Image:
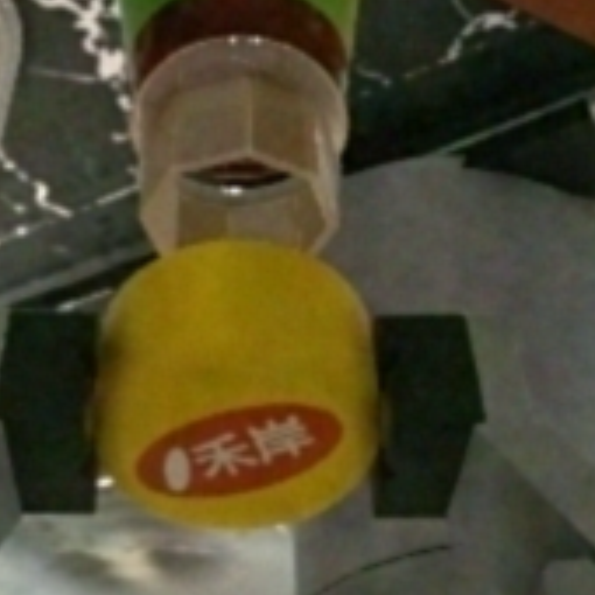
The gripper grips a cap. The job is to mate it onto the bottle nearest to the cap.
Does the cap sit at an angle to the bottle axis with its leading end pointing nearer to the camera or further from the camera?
further

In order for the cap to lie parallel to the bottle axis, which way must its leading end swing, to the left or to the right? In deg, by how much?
0°
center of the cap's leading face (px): (236, 343)
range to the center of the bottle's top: 14.2 cm
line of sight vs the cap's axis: 43°
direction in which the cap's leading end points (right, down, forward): [0.03, -0.50, 0.86]
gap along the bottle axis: 2.0 cm
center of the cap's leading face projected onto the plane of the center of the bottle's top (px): (236, 221)
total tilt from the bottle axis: 10°
